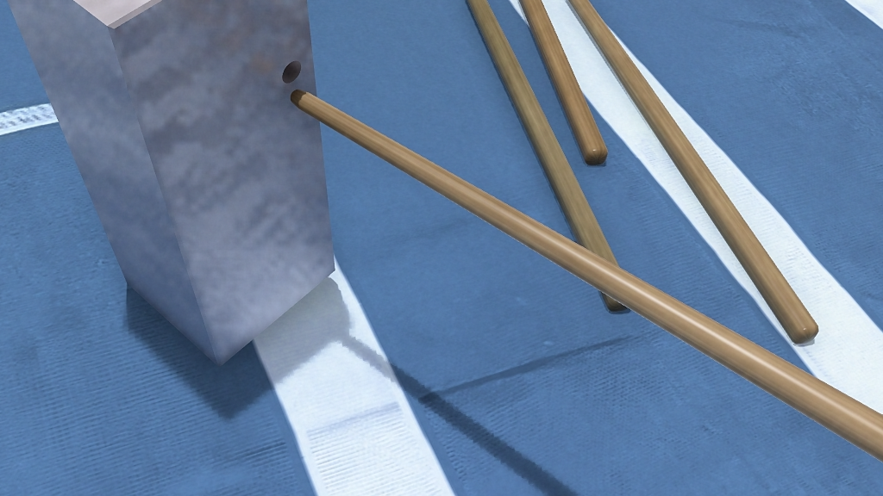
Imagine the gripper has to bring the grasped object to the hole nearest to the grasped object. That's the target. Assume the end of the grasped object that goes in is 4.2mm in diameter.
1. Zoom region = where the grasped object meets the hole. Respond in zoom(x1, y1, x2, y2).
zoom(260, 40, 420, 200)
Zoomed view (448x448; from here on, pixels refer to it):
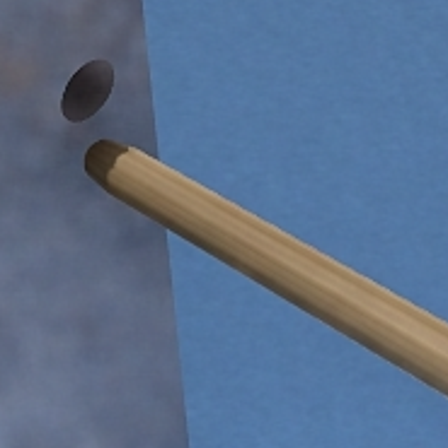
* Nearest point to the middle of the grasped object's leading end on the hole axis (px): (99, 99)
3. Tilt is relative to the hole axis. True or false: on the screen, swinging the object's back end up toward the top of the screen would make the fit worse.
True
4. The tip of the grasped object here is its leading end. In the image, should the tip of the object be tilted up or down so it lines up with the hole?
up
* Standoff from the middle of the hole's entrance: 1 mm
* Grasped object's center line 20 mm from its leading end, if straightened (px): (289, 295)
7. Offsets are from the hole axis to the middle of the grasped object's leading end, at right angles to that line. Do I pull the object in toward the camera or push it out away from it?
Pull it in toward the camera, 3 mm.
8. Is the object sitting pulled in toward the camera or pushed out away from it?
Pushed out away from the camera, 3 mm.
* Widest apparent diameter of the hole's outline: 71 px
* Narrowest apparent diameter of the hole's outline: 42 px
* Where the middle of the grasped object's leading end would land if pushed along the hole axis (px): (81, 145)
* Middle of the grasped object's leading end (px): (92, 154)
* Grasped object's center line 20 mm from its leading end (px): (304, 276)
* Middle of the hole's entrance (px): (87, 90)
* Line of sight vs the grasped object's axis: 57°
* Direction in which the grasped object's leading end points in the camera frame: [-0.79, -0.49, 0.36]
